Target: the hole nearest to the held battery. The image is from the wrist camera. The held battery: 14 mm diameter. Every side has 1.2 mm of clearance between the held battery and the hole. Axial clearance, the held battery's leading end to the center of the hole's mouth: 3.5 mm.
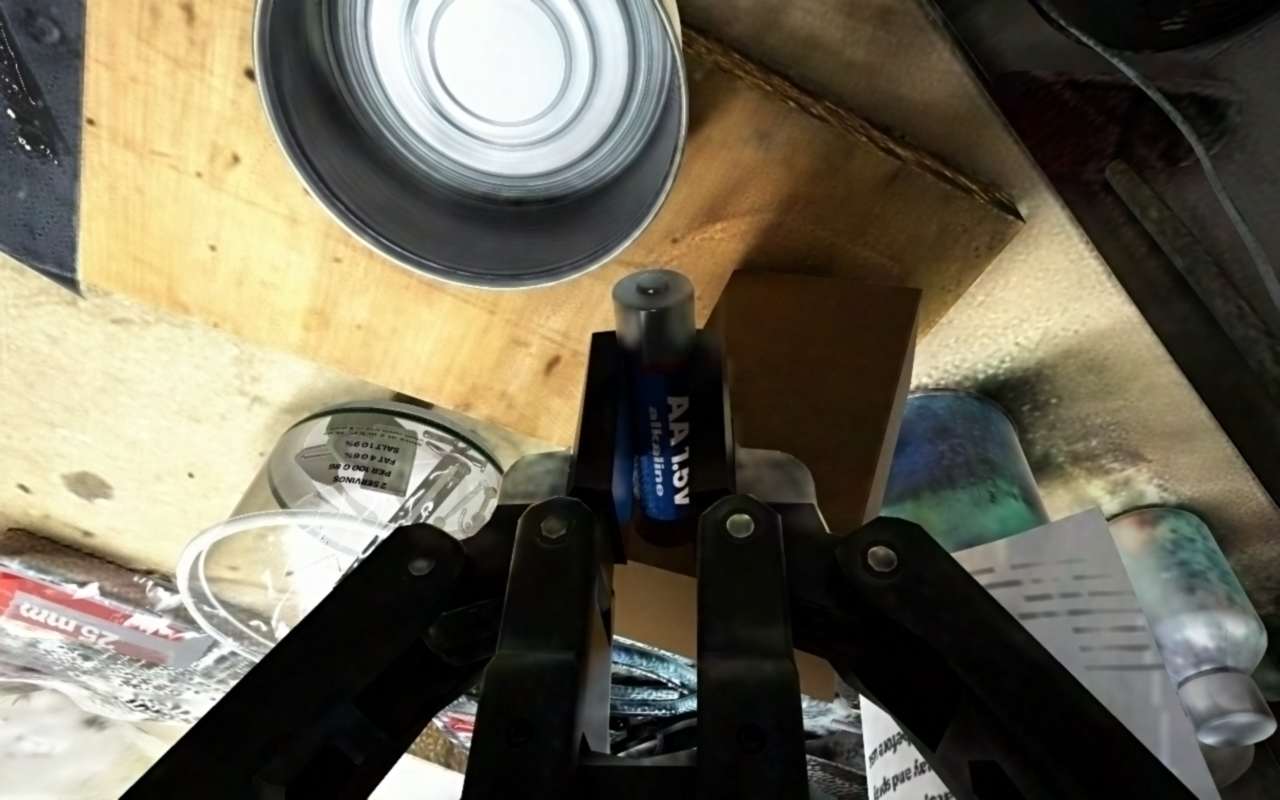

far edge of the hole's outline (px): x=665, y=484

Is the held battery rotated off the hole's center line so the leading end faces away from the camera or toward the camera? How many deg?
toward, 7°
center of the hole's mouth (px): x=671, y=514
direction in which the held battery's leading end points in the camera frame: [0.08, 0.80, 0.60]
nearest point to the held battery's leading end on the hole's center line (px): x=669, y=503
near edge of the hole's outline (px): x=677, y=546

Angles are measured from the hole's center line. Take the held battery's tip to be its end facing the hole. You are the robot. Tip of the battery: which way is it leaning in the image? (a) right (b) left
b

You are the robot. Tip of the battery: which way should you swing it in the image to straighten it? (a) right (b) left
a
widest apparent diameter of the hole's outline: 79 px
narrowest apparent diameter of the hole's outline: 63 px
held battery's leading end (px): x=668, y=497

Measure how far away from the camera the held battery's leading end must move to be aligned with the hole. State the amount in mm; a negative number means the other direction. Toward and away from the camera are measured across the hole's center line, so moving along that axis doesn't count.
-2

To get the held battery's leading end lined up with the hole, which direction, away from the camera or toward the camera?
toward
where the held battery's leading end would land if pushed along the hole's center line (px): x=670, y=507
